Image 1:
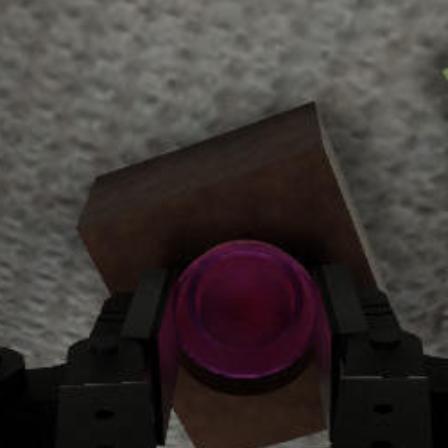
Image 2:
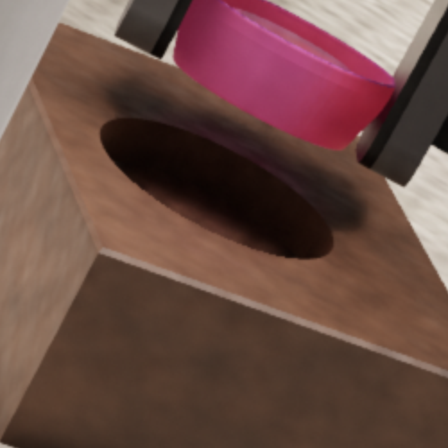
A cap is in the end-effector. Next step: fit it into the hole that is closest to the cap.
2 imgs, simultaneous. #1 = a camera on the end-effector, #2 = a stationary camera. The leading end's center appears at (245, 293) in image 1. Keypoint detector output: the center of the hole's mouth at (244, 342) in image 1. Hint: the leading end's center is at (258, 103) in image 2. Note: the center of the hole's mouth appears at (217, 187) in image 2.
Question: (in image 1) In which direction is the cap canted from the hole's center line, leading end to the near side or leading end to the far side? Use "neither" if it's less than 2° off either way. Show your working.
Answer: If it were straight, the cap would be seen about 33° from end-on
It's seen about 24° from end-on
Its back end leans 33 - 24 = 9° to the near side, so its leading end points to the far side
So: far side
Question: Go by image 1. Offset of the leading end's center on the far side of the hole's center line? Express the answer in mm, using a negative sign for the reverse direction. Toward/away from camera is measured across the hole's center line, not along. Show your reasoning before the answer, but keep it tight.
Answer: Image 1: leading end at (245, 293), hole at (244, 342)
Image 2: leading end at (258, 103), hole at (217, 187)
Let g be the gap along the axis, d the offset away from image 1's camera, and s the offset to the right in image 1
s ≈ -0.1 mm
In image 1 it looks -10.4 mm out along the axis: 0.59 g + 0.81 d = -10.4
In image 2 it looks 12.0 mm out along the axis: 0.95 g - 0.31 d + 0.01 s = 12.0
Solving: g = 6.8 mm, d = -17.8 mm
So: -17.8
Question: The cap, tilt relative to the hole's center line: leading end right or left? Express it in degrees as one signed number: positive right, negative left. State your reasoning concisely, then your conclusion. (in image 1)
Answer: Leading end at (245, 293)
10 mm back along its center line: (245, 313)
If it were straight, that would be at (244, 320)
The difference has a component of 0.5 px right
At about 5.01 px/mm, that's 0.5 / 5.01 = 0.1 mm
Its back end leans asin(0.1 / 10) = 1° that way, so its leading end points left
So: -1
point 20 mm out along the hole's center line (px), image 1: (243, 396)
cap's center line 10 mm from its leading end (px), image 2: (294, 35)
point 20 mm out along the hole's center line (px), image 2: (289, 52)
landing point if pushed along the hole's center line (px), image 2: (234, 148)
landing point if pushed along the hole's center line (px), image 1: (245, 277)
